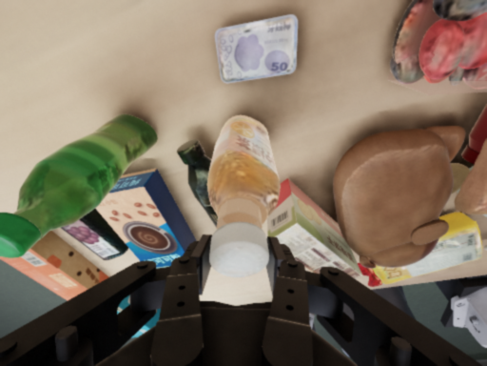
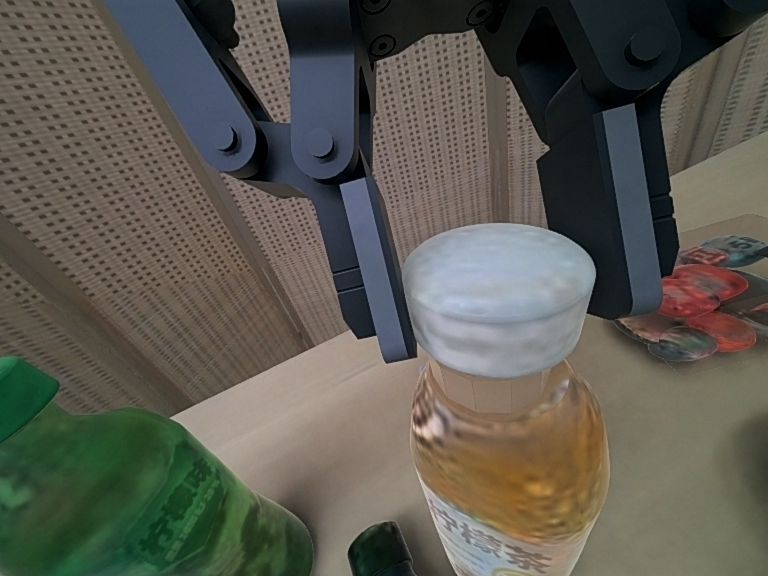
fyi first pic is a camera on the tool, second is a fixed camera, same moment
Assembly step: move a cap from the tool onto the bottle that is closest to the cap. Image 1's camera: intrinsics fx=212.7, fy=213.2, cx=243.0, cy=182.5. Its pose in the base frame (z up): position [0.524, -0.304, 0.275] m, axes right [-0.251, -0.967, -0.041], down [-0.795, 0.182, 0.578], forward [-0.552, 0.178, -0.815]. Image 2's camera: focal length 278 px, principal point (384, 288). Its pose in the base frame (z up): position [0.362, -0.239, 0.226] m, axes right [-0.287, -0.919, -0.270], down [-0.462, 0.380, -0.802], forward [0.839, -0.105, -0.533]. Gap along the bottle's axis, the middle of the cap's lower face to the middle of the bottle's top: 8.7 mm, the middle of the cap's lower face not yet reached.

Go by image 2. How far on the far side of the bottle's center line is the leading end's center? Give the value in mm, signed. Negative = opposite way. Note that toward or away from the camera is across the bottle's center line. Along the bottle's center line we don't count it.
-3.3

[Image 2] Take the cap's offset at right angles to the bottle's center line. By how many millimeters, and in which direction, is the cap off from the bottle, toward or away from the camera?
3.3 mm toward the camera
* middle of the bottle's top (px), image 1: (239, 227)
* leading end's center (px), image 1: (238, 240)
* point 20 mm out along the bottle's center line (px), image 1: (237, 250)
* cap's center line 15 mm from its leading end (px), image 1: (239, 259)
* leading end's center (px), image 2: (486, 315)
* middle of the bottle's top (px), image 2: (483, 331)
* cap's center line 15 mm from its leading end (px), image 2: (487, 264)
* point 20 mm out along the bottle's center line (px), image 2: (477, 271)
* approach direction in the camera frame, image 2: [0.27, 0.80, 0.53]
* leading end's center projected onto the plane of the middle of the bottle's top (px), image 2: (489, 339)
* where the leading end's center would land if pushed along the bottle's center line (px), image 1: (239, 231)

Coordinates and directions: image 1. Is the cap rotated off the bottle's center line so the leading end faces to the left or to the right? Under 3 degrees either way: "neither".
left

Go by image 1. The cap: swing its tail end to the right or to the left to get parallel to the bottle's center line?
left
